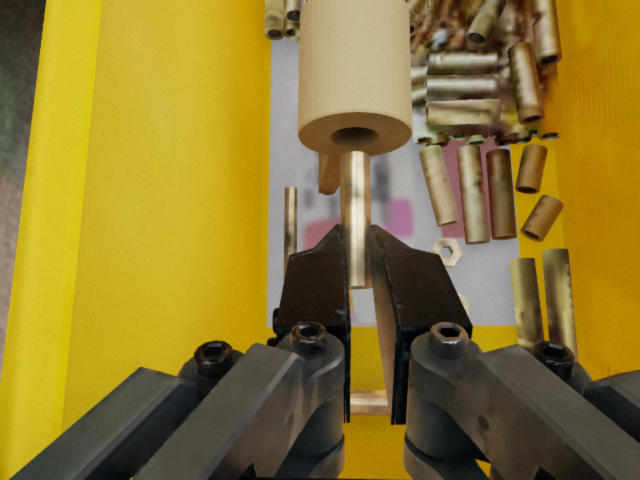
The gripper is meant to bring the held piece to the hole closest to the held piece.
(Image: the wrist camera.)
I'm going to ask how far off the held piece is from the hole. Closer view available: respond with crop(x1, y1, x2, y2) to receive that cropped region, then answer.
crop(270, 100, 430, 260)
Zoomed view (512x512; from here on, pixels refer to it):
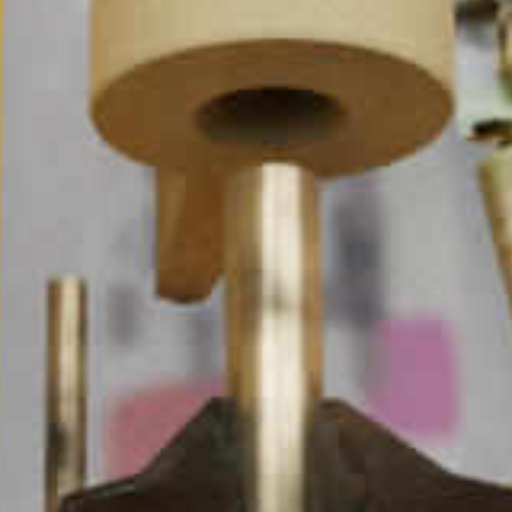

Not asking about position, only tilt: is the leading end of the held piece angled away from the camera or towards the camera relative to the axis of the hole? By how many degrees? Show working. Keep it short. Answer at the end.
Leading end at [271, 182]
20 mm back along its center line: [275, 402]
If it were straight, that would be at [272, 403]
The difference has a component of 1.1 px towards the camera
At about 2.58 px/mm, that's 1.1 / 2.58 = 0.4 mm
Its back end leans asin(0.4 / 20) = 1° that way, so its leading end points away from the camera
So: 1° away

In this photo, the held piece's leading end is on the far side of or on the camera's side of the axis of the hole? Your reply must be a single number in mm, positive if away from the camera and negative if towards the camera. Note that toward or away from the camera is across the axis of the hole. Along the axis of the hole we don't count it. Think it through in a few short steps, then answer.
Leading end at [271, 182], hole at [270, 119]
Gap along the axis ≈ 3.0 mm
Pushed straight in, it lands at [271, 151]
Its miss has a component of 31.4 px away from the camera
Scale that way ≈ 4.52 px/mm
Offset = 31.4 / 4.52 = 6.9 mm
So: 6.9

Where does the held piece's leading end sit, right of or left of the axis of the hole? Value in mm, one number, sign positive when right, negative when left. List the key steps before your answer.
Leading end at [271, 182], hole at [270, 119]
Gap along the axis ≈ 3.0 mm
Pushed straight in, it lands at [271, 151]
Its miss has a component of 0.3 px right
Scale that way ≈ 11.58 px/mm
Offset = 0.3 / 11.58 = 0.0 mm
So: 0.0
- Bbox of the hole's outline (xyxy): [192, 86, 349, 149]
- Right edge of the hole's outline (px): [349, 118]
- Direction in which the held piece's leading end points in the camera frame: [0.00, -0.98, 0.21]
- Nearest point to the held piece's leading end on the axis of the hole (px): [271, 152]
